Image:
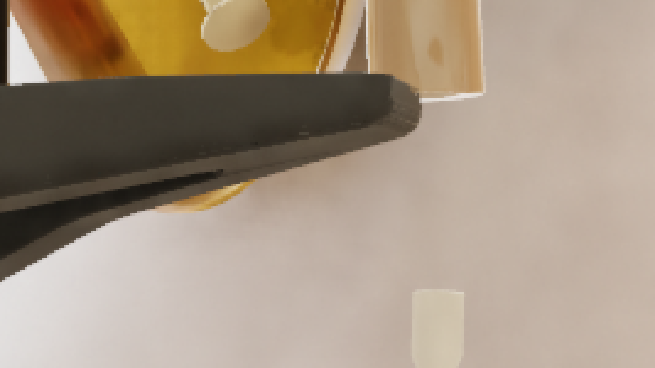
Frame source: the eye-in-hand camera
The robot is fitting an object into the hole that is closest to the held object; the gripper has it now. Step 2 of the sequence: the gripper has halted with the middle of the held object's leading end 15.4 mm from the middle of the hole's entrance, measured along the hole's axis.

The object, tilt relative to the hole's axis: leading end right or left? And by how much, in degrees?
right, 7 deg
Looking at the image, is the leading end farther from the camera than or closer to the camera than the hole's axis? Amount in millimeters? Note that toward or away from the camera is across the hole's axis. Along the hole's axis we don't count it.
Unclear from this view: somewhere between 7.0 mm closer and 5.0 mm farther. A closer look or another angle would help.
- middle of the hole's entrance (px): [426, 94]
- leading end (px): [438, 290]
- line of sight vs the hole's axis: 86 deg
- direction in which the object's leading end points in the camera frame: [0.03, -0.99, 0.10]
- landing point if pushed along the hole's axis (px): [421, 96]
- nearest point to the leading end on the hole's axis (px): [444, 292]
